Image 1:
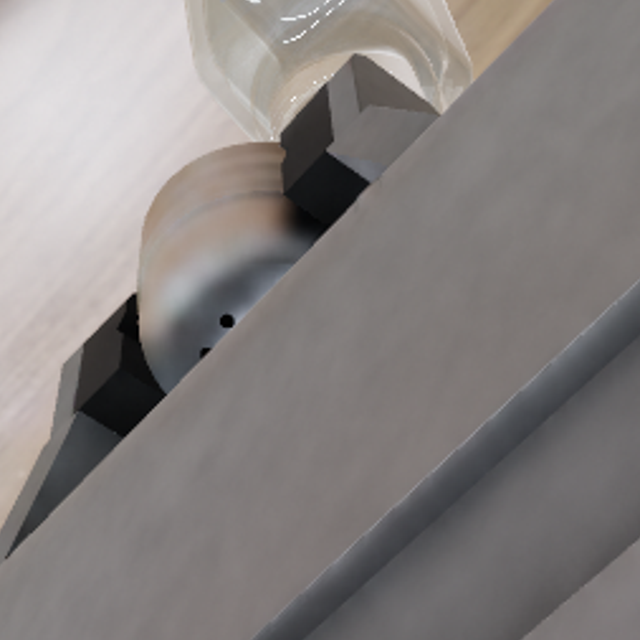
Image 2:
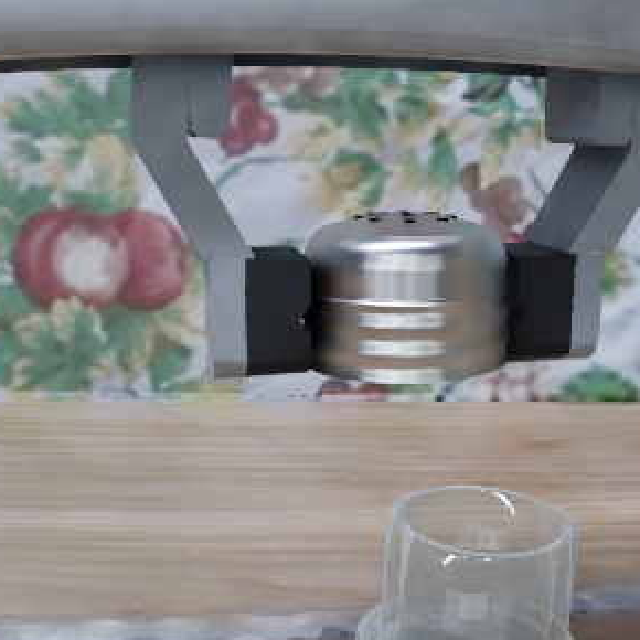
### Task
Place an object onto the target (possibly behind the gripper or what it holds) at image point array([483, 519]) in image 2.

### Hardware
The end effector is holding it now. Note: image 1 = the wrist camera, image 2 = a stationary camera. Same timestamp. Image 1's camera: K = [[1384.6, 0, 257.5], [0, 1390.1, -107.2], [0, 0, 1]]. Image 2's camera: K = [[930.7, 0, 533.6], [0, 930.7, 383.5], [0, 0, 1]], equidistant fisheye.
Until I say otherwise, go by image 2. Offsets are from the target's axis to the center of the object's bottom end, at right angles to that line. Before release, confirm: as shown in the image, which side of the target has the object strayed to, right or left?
Left

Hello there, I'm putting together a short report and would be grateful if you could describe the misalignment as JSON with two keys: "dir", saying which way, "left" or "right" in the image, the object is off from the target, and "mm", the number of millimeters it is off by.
{"dir": "left", "mm": 15}

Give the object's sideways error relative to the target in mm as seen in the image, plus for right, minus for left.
-15 mm

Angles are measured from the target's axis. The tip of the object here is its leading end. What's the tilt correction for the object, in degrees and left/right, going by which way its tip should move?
4° left

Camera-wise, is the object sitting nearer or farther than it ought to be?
farther

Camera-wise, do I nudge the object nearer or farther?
nearer

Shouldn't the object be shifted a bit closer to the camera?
Yes
